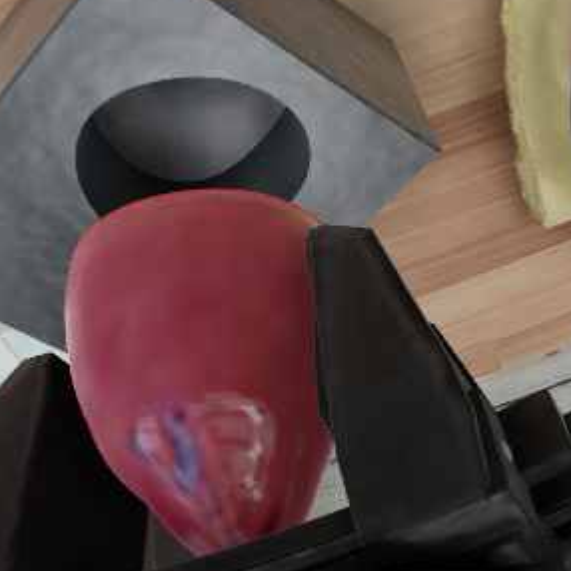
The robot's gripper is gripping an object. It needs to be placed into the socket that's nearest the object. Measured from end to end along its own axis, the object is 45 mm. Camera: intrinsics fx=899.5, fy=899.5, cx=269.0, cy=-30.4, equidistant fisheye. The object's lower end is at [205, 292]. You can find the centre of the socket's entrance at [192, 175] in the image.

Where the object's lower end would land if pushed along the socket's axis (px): [195, 165]

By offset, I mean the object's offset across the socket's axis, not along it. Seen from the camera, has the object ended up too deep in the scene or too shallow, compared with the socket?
Too shallow

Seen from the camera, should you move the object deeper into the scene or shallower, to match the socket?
Deeper

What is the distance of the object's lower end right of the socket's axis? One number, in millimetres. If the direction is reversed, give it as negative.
+0.8

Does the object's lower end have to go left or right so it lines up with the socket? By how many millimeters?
Left, 0.8 mm
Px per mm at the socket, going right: 5.5
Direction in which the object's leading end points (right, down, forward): [-0.11, -0.45, 0.88]
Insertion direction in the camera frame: [-0.11, -0.43, 0.89]
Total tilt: 1°
